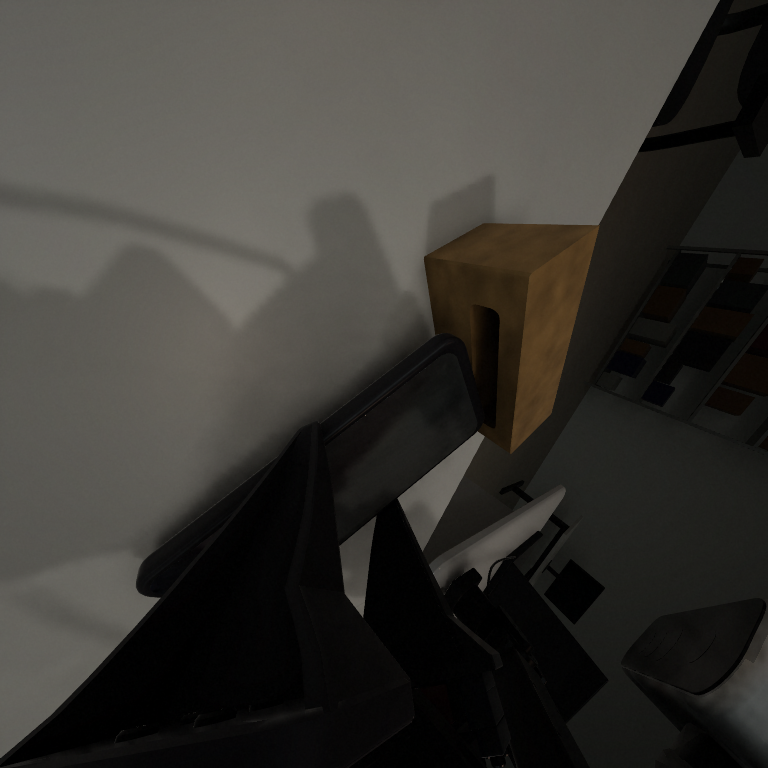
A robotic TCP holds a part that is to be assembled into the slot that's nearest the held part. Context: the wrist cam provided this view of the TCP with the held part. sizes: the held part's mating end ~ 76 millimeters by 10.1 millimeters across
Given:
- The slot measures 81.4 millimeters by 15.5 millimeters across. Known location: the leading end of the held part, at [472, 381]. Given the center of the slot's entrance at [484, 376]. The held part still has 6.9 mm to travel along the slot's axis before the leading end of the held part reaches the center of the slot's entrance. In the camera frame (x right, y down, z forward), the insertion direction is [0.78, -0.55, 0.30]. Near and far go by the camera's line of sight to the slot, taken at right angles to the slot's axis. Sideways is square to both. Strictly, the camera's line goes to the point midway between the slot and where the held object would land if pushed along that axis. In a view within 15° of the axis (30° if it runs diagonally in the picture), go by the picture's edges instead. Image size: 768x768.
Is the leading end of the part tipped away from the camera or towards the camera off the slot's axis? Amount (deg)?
towards, 12°

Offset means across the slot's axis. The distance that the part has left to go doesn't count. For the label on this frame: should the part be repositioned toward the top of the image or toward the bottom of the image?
Bottom

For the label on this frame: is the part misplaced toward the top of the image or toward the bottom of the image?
Top

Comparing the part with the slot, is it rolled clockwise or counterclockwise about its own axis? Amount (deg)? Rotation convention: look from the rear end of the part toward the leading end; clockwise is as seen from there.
counterclockwise, 1°

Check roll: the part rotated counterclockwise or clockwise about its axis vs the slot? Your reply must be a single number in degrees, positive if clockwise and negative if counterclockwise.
-1

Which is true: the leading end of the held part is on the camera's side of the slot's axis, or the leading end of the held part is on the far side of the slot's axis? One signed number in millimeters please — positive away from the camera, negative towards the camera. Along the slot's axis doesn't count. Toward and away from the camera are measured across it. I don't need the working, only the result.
0.5

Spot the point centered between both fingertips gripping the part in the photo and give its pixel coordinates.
[354, 472]

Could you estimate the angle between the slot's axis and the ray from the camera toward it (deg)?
55°

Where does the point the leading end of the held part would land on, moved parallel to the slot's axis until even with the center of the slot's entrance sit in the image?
[481, 373]
